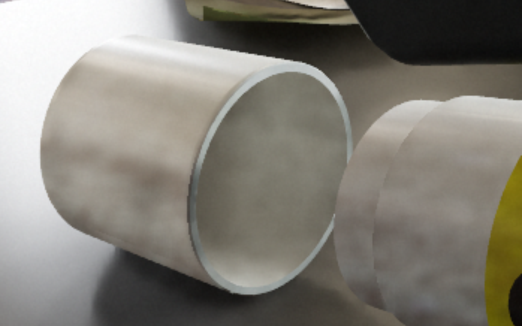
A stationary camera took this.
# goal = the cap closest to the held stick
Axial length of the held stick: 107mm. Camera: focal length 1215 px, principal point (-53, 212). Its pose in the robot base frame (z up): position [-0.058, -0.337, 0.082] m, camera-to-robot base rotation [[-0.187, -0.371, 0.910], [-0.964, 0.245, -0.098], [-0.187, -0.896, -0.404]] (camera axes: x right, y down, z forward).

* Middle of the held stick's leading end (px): (402, 205)
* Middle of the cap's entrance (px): (275, 181)
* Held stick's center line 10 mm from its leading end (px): (482, 222)
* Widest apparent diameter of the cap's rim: 221 px
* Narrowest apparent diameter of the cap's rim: 141 px
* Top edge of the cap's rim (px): (308, 73)
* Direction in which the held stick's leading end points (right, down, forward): [-0.53, -0.19, 0.83]
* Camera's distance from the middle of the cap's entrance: 15.9 cm
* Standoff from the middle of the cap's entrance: 20 mm
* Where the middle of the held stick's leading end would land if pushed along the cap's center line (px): (267, 167)

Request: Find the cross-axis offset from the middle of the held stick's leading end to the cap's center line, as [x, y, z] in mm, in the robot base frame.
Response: [0.5, -1.1, -2.4]

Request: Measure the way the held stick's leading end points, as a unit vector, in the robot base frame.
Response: [0.92, 0.39, -0.07]

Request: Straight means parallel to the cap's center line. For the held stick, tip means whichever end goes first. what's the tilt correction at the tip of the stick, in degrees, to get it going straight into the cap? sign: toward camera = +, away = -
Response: +3°

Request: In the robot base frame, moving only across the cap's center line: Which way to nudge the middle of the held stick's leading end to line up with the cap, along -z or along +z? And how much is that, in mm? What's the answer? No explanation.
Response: 2 mm -z

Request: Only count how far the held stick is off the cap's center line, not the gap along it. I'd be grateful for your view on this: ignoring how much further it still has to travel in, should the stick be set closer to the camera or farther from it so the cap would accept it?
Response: farther

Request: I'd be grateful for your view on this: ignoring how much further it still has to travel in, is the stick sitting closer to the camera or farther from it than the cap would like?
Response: closer

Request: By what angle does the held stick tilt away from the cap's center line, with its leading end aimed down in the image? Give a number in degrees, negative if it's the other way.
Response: +3

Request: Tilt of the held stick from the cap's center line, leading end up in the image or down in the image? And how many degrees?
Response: 3° down

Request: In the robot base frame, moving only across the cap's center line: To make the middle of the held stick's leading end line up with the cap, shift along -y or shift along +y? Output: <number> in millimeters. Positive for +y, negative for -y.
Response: -1
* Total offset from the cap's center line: 3 mm
